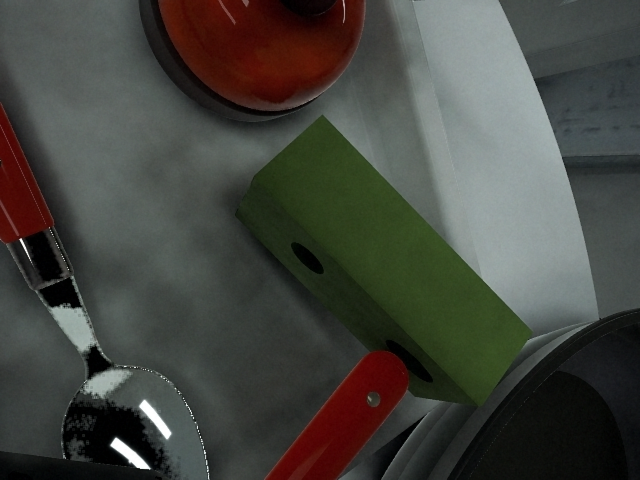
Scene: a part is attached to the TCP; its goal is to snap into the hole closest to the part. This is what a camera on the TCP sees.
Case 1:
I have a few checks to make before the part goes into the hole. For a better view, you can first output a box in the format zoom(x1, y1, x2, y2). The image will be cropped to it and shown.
zoom(260, 270, 470, 480)
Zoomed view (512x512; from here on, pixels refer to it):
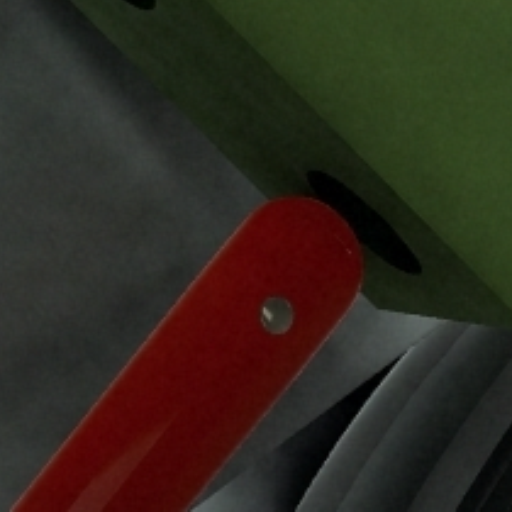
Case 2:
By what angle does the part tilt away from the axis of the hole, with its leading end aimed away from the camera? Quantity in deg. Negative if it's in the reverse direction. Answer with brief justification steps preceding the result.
If it were straight, the part would be seen about 73° from end-on
It's seen about 72° from end-on
Its rear end leans 73 - 72 = 1° toward the camera, so its leading end points away from the camera
=> 1
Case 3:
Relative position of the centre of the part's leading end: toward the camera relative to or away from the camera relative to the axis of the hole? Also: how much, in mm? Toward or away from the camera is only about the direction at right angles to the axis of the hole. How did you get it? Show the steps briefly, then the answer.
Leading end at (336, 215), hole at (363, 222)
Gap along the axis ≈ 0.4 mm
Pushed straight in, it lands at (338, 213)
Its miss has a component of 8.7 px away from the camera
Scale that way ≈ 2.24 px/mm
Offset = 8.7 / 2.24 = 3.9 mm
=> away, 3.9 mm
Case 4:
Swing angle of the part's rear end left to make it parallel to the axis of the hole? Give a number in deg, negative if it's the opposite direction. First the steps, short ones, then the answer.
Leading end at (336, 215)
30 mm back along its center line: (190, 394)
If it were straight, that would be at (191, 396)
The difference has a component of 2.1 px left
At about 8.34 px/mm, that's 2.1 / 8.34 = 0.3 mm
Its rear end leans asin(0.3 / 30) = 1° that way, so its leading end points right
=> -1
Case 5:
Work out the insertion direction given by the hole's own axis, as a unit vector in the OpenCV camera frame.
[0.65, -0.67, 0.35]
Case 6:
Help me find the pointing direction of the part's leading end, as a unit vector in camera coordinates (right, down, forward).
[0.66, -0.66, 0.36]
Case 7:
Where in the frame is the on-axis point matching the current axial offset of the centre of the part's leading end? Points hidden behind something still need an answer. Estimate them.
(361, 224)
